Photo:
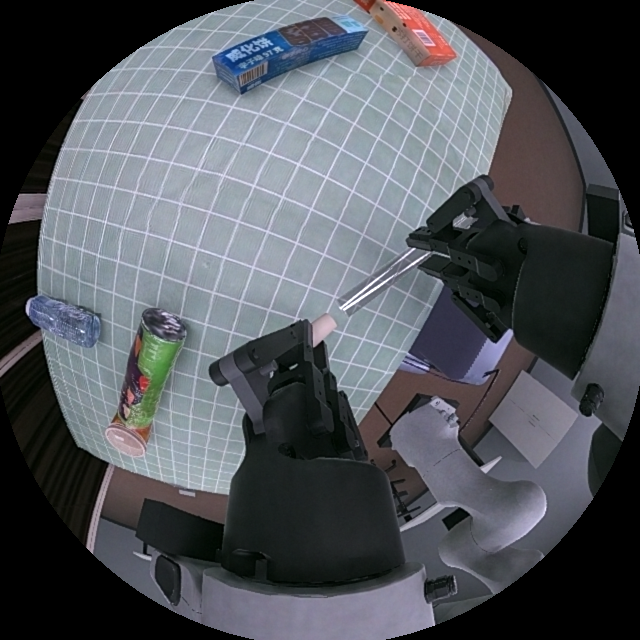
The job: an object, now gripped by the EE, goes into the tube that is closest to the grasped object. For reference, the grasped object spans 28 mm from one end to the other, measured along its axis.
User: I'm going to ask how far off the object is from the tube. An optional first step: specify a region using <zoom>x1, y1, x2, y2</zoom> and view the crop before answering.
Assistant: <zoom>290, 270, 390, 370</zoom>
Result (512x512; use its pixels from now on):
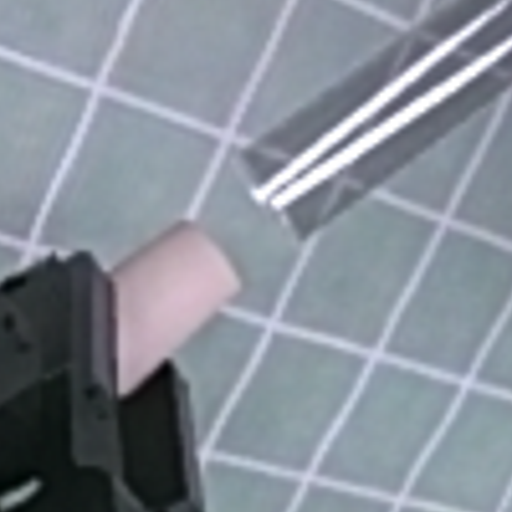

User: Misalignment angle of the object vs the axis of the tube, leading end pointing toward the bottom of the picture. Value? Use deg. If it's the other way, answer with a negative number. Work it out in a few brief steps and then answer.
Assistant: Leading end at (214, 252)
20 mm back along its center line: (122, 325)
If it were straight, that would be at (119, 321)
The difference has a component of 4.9 px toward the bottom of the picture
At about 5.89 px/mm, that's 4.9 / 5.89 = 0.8 mm
Its back end leans asin(0.8 / 20) = 2° that way, so its leading end points toward the top of the picture
Answer: -2
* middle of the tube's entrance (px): (263, 202)
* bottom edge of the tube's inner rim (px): (292, 243)
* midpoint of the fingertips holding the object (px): (86, 362)
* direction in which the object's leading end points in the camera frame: [0.78, -0.62, 0.10]
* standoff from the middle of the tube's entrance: 11.7 mm
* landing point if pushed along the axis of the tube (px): (269, 211)
